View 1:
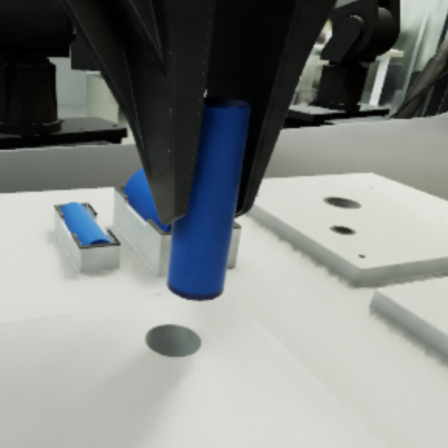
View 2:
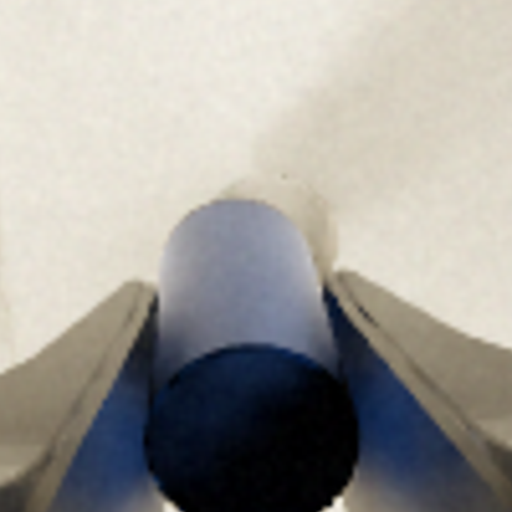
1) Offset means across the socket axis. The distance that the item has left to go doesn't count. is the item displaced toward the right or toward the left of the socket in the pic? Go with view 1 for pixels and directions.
toward the right

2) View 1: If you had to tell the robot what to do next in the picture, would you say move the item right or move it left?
I'd say move it left.
